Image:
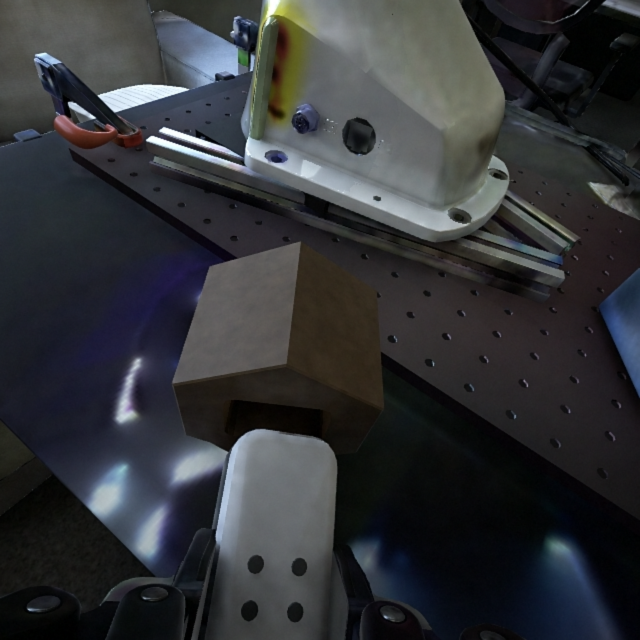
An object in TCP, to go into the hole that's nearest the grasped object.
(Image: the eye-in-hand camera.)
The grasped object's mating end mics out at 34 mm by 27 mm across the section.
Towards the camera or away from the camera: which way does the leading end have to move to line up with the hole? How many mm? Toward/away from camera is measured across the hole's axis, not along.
Away, 6 mm
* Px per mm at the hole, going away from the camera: 1.2
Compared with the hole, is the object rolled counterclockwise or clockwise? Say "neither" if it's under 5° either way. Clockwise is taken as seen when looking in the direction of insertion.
Clockwise
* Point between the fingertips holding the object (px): (270, 570)
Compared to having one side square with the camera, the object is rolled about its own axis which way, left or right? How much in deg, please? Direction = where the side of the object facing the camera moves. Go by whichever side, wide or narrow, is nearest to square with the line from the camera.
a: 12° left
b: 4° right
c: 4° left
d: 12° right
d
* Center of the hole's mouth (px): (275, 423)
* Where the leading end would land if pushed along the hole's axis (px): (284, 417)
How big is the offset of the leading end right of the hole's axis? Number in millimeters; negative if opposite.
3
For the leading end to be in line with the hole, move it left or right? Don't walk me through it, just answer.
Left
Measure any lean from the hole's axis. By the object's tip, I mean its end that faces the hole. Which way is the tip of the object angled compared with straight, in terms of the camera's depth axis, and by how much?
Toward the camera, 11°
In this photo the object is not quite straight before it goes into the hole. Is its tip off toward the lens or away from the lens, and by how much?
Toward the lens, 11°
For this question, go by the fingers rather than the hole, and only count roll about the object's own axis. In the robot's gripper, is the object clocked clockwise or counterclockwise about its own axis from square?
Clockwise
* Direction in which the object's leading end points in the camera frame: [0.08, -0.88, 0.47]
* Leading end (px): (282, 438)
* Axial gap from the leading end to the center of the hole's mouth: 8 mm
